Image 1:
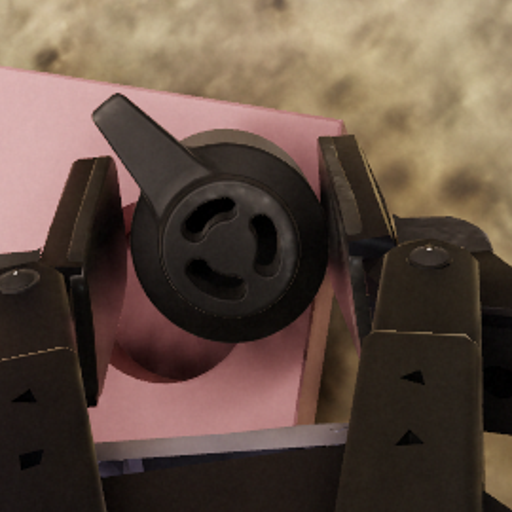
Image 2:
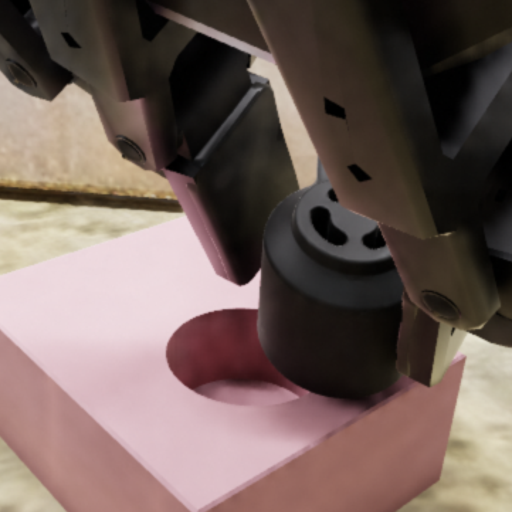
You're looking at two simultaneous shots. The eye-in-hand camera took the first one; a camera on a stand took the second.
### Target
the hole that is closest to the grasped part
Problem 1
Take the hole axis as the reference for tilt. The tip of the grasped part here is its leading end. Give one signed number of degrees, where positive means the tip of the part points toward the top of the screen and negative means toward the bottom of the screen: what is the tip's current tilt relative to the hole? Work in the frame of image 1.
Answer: 14
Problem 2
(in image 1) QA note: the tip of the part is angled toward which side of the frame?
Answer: Left
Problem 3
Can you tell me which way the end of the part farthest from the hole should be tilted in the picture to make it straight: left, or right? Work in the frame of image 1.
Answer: Left
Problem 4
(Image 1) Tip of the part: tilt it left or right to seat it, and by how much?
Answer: Right by 11°
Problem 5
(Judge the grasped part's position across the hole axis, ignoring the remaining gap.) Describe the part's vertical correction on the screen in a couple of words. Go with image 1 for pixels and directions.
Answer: Move it down
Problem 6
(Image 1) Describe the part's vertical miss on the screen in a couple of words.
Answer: Too far up
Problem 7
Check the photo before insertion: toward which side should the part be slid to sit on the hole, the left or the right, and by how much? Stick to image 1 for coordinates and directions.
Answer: The left, 12.4 mm
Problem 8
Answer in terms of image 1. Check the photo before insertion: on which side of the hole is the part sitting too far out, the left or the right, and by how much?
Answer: The right, 12.4 mm
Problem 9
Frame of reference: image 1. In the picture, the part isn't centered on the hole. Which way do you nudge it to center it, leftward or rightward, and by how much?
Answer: Leftward, 12.4 mm
